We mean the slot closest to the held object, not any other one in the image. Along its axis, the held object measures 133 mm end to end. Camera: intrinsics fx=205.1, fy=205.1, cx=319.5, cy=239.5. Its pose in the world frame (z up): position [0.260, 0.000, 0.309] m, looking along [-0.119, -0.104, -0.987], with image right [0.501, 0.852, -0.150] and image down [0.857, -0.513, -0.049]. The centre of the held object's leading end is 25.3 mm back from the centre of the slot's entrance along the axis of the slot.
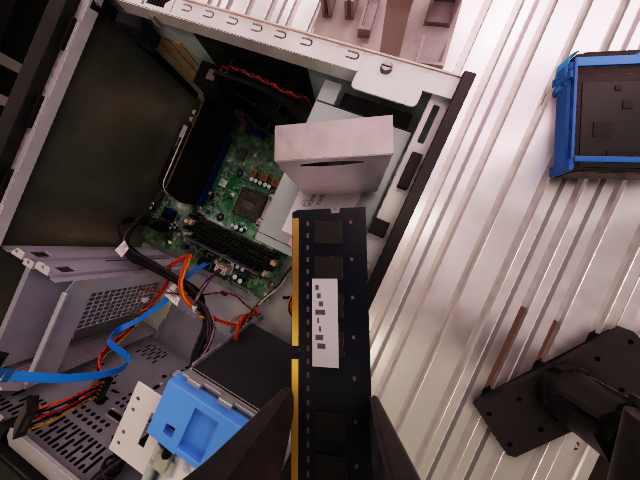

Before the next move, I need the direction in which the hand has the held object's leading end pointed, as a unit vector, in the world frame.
[-0.87, 0.49, -0.05]
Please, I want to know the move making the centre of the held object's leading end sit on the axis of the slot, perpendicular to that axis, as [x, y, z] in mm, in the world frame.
[-0.1, -0.2, -14.8]
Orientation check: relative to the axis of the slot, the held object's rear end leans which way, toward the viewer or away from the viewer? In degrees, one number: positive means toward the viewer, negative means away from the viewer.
+2.9
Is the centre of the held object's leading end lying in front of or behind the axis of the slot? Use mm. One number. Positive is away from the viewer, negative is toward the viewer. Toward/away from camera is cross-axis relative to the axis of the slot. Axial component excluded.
-14.7
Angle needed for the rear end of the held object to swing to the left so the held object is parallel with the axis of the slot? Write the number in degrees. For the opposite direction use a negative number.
+0.9
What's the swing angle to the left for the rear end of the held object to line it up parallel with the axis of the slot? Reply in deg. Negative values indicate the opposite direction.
+0.9
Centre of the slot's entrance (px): (331, 163)
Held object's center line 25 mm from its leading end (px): (328, 270)
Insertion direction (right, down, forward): [0.01, -1.00, 0.05]
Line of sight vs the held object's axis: 75.7°
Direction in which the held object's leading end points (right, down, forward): [-0.01, -0.99, 0.10]
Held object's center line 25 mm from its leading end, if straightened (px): (327, 270)
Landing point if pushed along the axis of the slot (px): (328, 148)
